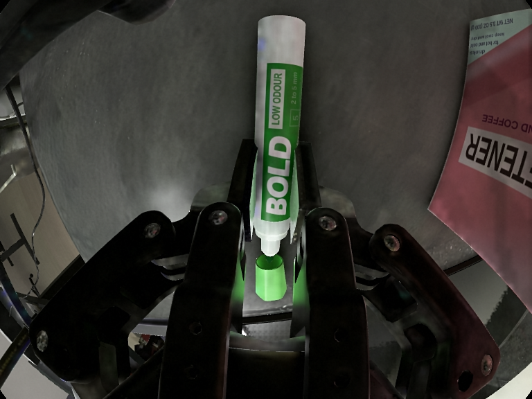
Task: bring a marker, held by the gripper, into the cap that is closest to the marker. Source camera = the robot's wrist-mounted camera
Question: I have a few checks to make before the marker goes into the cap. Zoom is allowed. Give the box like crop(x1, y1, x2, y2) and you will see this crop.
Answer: crop(230, 200, 330, 300)
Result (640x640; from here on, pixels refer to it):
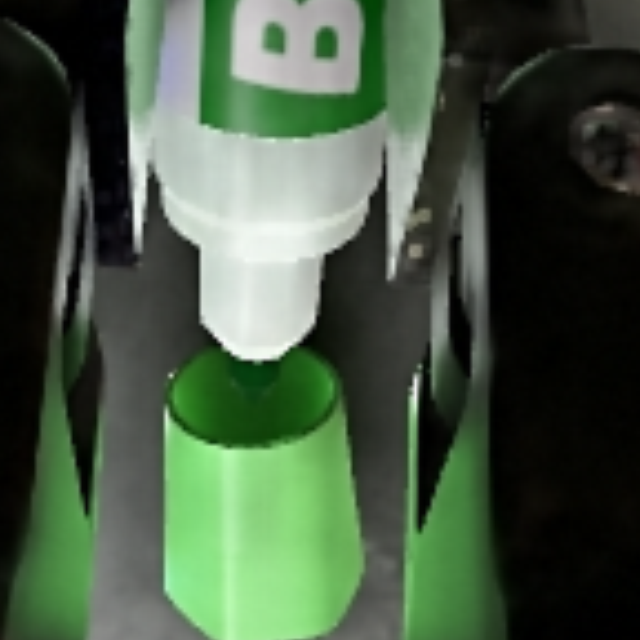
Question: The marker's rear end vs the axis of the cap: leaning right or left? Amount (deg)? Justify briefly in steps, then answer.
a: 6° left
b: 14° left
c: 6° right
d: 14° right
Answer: Leading end at (252, 397)
30 mm back along its center line: (272, 76)
If it were straight, that would be at (231, 73)
The difference has a component of 40.6 px right
At about 13.95 px/mm, that's 40.6 / 13.95 = 2.9 mm
Its rear end leans asin(2.9 / 30) = 6° that way, so its leading end points left
So: c
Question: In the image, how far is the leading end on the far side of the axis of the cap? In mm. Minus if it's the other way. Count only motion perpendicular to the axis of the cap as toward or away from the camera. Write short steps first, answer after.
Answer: Leading end at (252, 397), cap at (252, 391)
Gap along the axis ≈ 2.1 mm
Pushed straight in, it lands at (253, 417)
Its miss has a component of 26.0 px closer to the camera
Scale that way ≈ 7.49 px/mm
Offset = 26.0 / 7.49 = 3.5 mm
So: -3.5
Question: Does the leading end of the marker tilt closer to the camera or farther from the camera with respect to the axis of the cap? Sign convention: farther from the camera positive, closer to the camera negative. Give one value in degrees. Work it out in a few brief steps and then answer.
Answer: If it were straight, the marker would be seen about 51° from end-on
It's seen about 50° from end-on
Its rear end leans 51 - 50 = 1° closer to the camera, so its leading end points farther from the camera
So: +1
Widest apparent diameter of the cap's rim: 162 px
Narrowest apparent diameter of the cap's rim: 100 px
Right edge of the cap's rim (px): (333, 385)
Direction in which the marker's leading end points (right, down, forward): [-0.04, 0.91, 0.42]
